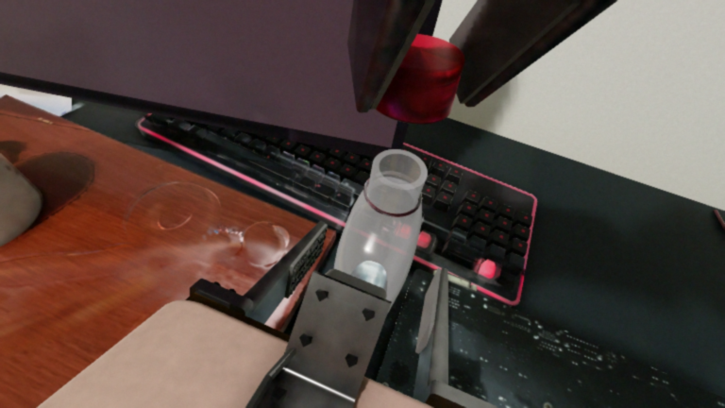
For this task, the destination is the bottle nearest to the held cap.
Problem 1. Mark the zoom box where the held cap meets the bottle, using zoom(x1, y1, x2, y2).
zoom(310, 0, 560, 250)
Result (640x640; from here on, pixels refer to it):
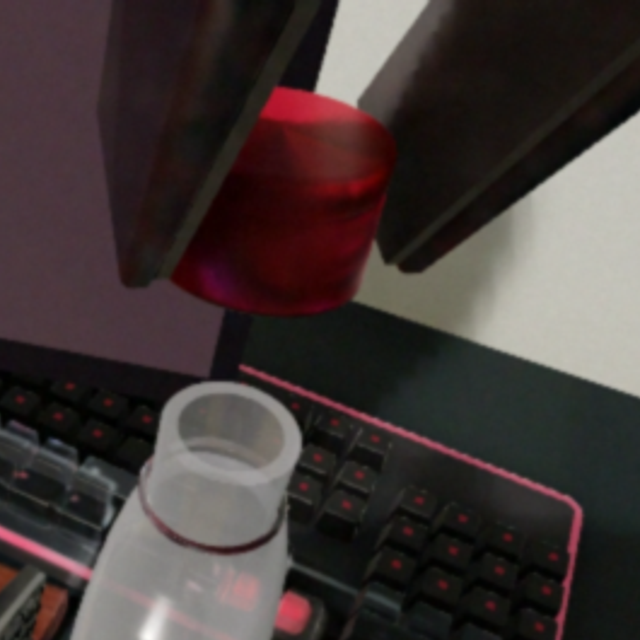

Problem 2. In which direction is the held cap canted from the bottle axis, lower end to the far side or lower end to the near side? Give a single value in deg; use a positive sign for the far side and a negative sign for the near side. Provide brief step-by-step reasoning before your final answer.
Lower end at (258, 256)
10 mm back along its center line: (272, 188)
If it were straight, that would be at (275, 191)
The difference has a component of 2.4 px to the far side
At about 3.91 px/mm, that's 2.4 / 3.91 = 0.6 mm
Its top leans asin(0.6 / 10) = 3° that way, so its lower end points to the near side
Final answer: -3

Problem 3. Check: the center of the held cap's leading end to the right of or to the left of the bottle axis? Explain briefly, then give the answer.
Lower end at (258, 256), bottle at (231, 430)
Gap along the axis ≈ 34.8 mm
Pushed straight on, it lands at (213, 428)
Its miss has a component of 17.6 px left
Scale that way ≈ 5.74 px/mm
Offset = 17.6 / 5.74 = 3.1 mm
Final answer: left

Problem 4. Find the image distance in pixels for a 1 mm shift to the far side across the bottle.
4.0

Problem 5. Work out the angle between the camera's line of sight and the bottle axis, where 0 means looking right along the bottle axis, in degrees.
46 degrees
